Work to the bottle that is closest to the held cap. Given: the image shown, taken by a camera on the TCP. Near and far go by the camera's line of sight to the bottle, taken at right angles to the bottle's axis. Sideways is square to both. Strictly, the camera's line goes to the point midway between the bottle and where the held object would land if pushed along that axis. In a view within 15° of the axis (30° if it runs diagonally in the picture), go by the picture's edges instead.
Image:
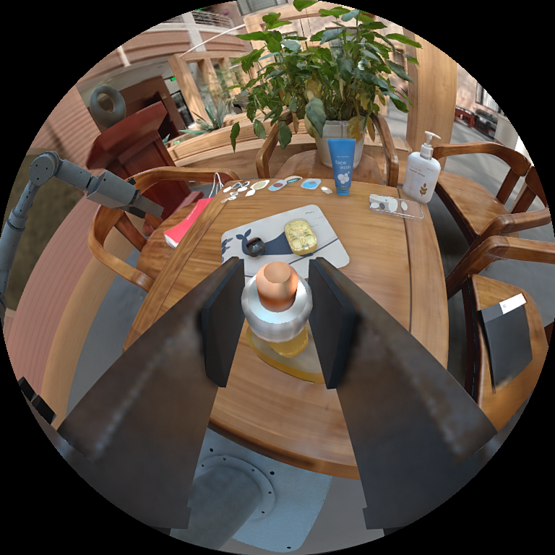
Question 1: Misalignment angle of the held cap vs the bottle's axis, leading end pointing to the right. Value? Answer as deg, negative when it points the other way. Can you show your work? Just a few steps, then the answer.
Leading end at [277, 313]
30 mm back along its center line: [277, 281]
If it were straight, that would be at [259, 283]
The difference has a component of 15.7 px to the right
At about 2.7 px/mm, that's 15.7 / 2.7 = 5.8 mm
Its upper end leans asin(5.8 / 30) = 11° that way, so its leading end points to the left
Answer: -11
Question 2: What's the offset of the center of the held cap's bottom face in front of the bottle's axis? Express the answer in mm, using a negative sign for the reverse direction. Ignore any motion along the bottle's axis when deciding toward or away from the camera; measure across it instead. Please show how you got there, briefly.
Leading end at [277, 313], bottle at [286, 333]
Gap along the axis ≈ 24.6 mm
Pushed straight on, it lands at [285, 327]
Its miss has a component of 5.2 px away from the viewer
Scale that way ≈ 1.52 px/mm
Offset = 5.2 / 1.52 = 3.4 mm
Answer: -3.4
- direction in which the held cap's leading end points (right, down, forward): [0.00, 0.55, 0.84]
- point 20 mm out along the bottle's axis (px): [279, 323]
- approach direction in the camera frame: [0.22, 0.53, 0.82]
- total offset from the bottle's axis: 3.9 mm
